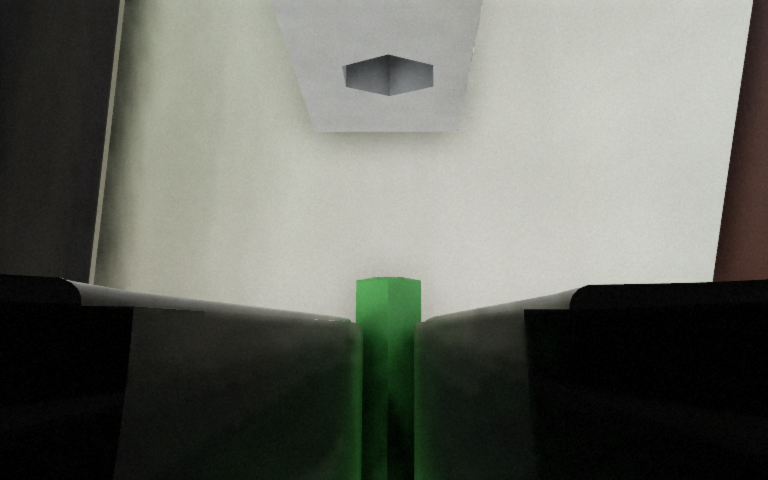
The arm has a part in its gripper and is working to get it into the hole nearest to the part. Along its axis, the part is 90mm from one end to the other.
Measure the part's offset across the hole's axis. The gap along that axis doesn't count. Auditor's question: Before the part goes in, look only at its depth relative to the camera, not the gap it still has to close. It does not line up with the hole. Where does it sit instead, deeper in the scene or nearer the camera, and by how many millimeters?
Deeper in the scene, 1.7 mm
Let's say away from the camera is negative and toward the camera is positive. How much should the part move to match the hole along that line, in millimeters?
+1.7 mm
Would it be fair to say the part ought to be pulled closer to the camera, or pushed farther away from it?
pulled
